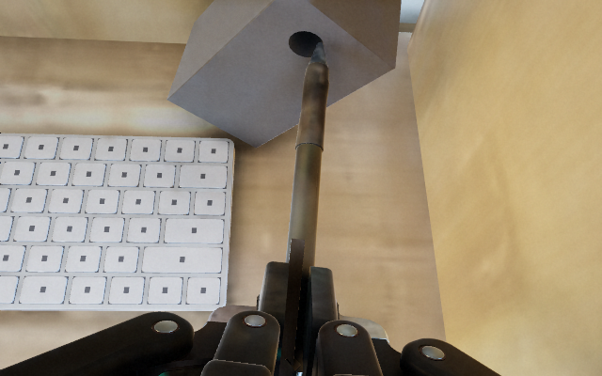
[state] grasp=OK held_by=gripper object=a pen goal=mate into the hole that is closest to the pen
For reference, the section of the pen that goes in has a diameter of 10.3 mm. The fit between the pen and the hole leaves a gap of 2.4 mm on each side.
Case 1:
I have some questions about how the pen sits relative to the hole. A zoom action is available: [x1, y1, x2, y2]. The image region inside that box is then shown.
[240, 0, 380, 140]
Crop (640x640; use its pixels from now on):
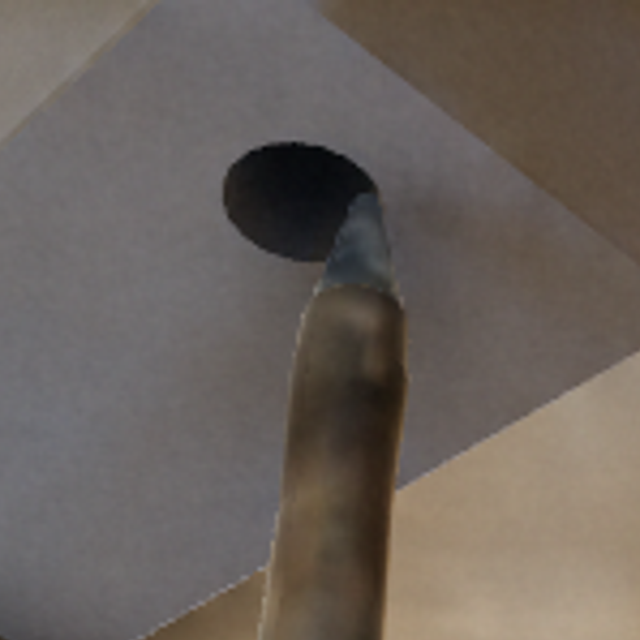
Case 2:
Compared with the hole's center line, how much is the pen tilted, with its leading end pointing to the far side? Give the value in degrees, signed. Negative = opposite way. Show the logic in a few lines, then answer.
If it were straight, the pen would be seen about 47° from end-on
It's seen about 49° from end-on
Its tail end leans 49 - 47 = 2° to the far side, so its leading end points to the near side
Answer: -2
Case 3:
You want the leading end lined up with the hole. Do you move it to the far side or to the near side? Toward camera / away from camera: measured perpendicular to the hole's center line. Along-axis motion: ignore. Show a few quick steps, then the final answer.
Leading end at (367, 200), hole at (302, 204)
Gap along the axis ≈ 2.0 mm
Pushed straight in, it lands at (370, 184)
Its miss has a component of 33.5 px to the near side
Scale that way ≈ 7.86 px/mm
Offset = 33.5 / 7.86 = 4.3 mm
Answer: far side
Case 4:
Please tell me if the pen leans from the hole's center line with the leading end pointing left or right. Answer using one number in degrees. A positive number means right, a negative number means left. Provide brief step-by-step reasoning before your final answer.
Leading end at (367, 200)
30 mm back along its center line: (341, 479)
If it were straight, that would be at (317, 467)
The difference has a component of 26.6 px right
At about 11.87 px/mm, that's 26.6 / 11.87 = 2.2 mm
Its tail end leans asin(2.2 / 30) = 4° that way, so its leading end points left
Answer: -4
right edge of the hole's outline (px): (384, 221)
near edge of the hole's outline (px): (313, 144)
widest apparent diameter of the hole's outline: 163 px
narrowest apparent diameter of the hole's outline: 116 px
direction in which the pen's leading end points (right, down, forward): [0.09, -0.91, 0.41]
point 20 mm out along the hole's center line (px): (268, 374)
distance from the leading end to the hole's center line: 7.1 mm
